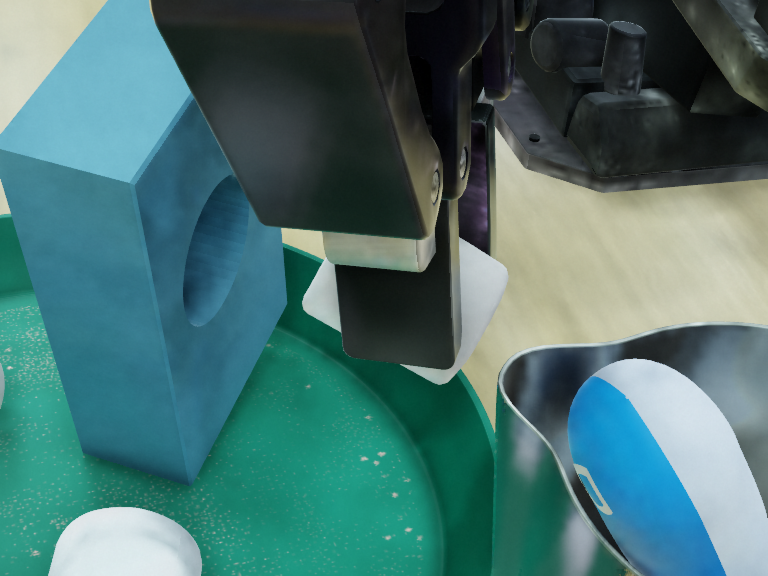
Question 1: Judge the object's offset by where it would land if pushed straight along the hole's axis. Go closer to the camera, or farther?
Farther.
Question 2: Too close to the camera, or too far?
Too close.
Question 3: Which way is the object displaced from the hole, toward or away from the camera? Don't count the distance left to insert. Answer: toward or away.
toward
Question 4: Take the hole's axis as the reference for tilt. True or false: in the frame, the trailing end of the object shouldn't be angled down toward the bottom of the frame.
True
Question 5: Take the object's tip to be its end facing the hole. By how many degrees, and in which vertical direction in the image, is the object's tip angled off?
15° up
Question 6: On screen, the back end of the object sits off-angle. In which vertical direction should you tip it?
Up
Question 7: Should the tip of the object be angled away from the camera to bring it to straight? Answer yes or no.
yes
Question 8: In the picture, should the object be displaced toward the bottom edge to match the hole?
Yes
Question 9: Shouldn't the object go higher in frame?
No
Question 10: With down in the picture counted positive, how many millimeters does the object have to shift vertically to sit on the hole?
7 mm
